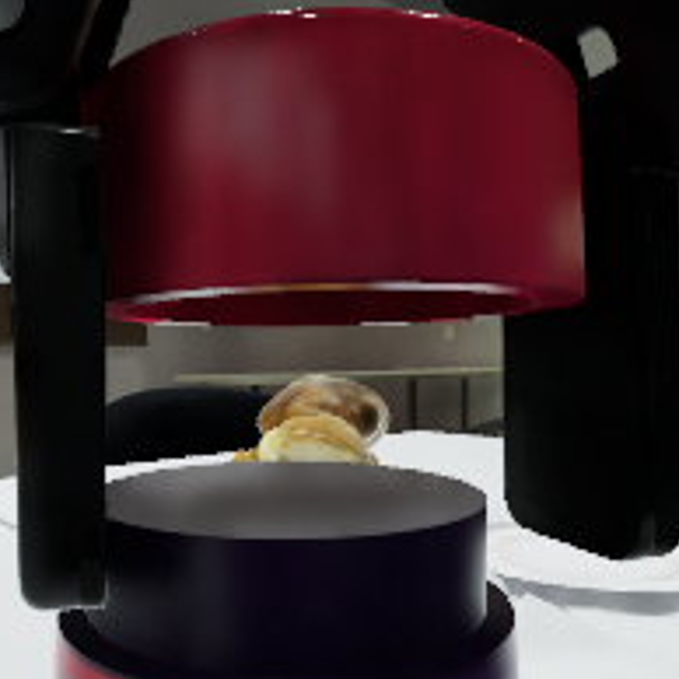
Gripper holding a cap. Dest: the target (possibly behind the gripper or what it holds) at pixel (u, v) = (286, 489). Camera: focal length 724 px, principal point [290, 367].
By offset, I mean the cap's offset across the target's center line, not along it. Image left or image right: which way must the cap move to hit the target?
Image left

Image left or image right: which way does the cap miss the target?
Image right

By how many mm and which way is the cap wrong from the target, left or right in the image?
4.5 mm right
